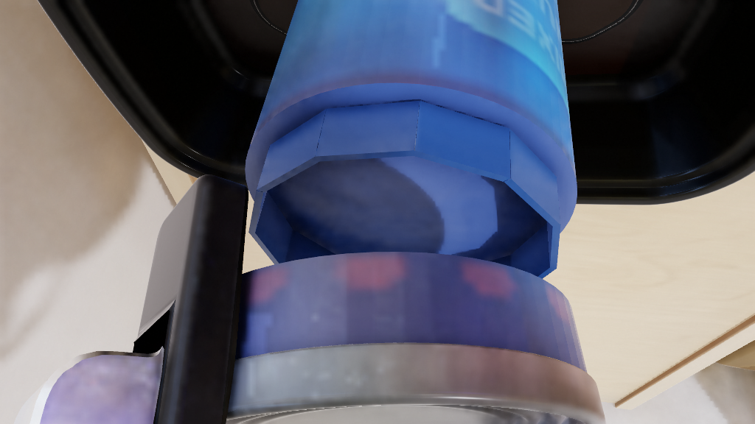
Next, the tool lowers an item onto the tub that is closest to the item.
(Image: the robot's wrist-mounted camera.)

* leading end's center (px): (376, 340)
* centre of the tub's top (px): (400, 251)
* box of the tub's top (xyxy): [249, 153, 560, 312]
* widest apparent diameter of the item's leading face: 394 px
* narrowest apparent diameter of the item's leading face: 136 px
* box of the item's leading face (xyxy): [177, 251, 571, 388]
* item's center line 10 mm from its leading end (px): (377, 393)
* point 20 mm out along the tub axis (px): (390, 340)
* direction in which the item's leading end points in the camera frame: [-0.03, -0.84, 0.53]
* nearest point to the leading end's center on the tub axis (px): (389, 342)
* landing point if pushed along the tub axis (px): (387, 249)
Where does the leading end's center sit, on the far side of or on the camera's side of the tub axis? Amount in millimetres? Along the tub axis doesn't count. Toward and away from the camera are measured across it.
0.3 mm to the camera's side
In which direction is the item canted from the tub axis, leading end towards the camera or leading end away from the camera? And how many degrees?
0°
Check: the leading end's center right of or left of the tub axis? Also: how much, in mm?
2.7 mm left
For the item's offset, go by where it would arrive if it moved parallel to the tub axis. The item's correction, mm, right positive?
2.7 mm
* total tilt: 9°
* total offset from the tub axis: 2.7 mm
